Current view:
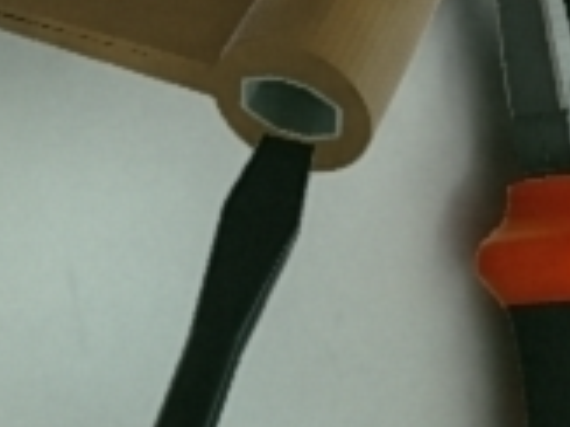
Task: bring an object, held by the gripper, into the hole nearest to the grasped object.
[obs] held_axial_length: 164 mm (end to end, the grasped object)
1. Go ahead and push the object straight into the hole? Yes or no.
No. Tilt the object's tail end 7° to the left, pivoting on its leading end. Shift the object 1 mm to the left and 2 mm further from the camera. Then slide it straight in.

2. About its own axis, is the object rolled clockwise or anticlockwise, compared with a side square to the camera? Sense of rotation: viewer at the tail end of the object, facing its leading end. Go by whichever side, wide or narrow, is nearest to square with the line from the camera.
anticlockwise
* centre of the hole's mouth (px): [290, 108]
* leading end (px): [288, 142]
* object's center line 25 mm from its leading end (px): [202, 378]
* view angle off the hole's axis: 48°
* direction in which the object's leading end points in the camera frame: [0.28, -0.59, 0.75]
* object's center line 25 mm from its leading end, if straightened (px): [170, 360]
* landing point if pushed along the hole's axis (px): [310, 103]
